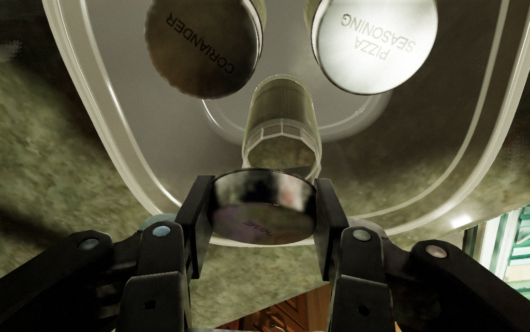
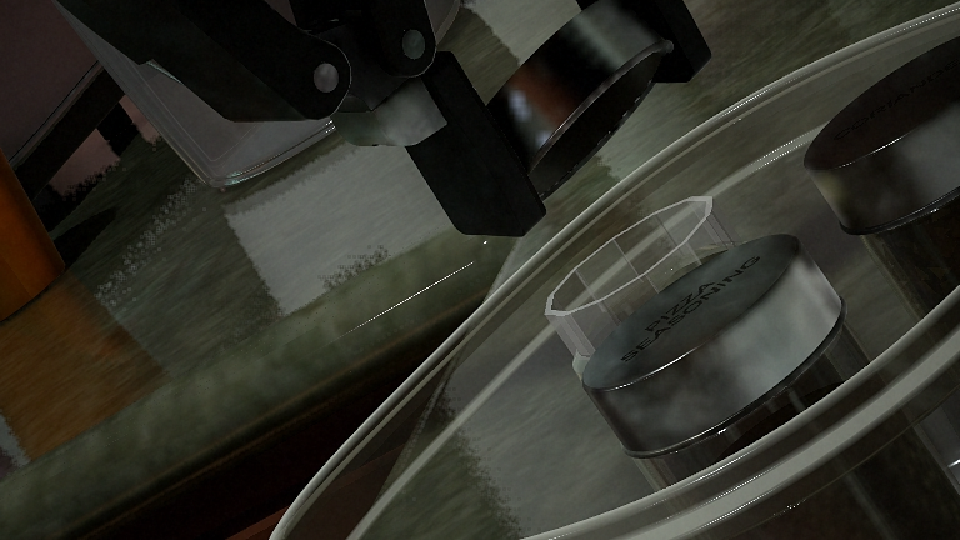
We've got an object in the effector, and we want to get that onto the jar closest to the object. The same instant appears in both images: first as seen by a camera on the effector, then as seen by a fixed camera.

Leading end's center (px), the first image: (263, 195)
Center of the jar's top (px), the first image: (281, 168)
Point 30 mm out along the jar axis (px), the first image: (281, 210)
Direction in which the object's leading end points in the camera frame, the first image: [0.06, -0.84, 0.54]
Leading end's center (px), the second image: (590, 132)
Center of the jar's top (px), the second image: (628, 255)
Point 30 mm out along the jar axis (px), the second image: (538, 124)
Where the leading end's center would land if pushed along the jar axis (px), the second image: (657, 230)
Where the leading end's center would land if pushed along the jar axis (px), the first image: (265, 165)

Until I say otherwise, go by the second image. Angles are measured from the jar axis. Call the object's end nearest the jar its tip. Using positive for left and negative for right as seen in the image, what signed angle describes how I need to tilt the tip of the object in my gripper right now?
12°

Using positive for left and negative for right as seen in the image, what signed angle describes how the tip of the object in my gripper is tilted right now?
-12°

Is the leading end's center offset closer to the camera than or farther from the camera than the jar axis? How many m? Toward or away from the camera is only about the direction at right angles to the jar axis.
Farther, 0.0030 m

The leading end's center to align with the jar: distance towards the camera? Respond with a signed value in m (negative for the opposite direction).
0.0030

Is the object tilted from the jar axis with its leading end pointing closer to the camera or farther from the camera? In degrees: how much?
Closer, 21°

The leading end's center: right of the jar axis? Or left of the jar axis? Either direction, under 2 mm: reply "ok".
Right

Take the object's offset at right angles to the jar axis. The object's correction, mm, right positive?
-7.0 mm
